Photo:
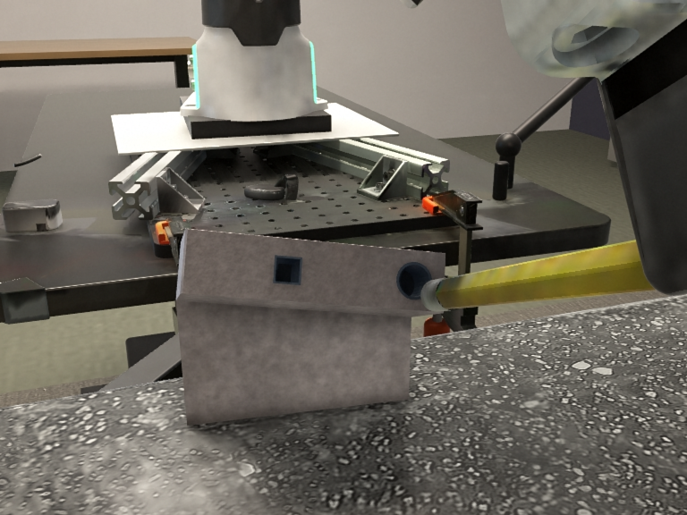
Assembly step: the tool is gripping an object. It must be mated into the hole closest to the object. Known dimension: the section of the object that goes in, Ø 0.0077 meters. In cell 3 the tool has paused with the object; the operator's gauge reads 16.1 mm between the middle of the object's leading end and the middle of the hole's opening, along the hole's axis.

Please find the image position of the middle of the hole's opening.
[414, 280]

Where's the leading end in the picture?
[432, 296]

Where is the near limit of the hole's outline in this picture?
[399, 284]

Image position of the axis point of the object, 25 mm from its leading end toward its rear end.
[474, 290]

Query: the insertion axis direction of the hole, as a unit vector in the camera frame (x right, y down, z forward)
[-0.26, 0.12, 0.96]

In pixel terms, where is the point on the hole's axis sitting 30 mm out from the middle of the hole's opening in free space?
[461, 268]

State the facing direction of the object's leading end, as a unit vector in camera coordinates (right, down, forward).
[-0.24, 0.10, 0.97]

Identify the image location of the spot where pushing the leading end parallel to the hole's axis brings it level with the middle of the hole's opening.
[409, 300]

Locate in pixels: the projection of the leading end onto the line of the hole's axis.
[437, 274]

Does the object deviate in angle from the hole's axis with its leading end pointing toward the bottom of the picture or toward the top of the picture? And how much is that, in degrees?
1 degree up

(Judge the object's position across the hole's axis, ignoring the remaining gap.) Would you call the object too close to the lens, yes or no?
Yes

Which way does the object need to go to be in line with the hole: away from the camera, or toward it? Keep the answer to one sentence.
It needs to go away from the camera.

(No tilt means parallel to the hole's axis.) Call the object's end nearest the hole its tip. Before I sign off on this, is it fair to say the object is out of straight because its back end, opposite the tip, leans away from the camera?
No

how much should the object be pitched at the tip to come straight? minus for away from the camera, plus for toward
+2°

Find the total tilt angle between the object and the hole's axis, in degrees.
2
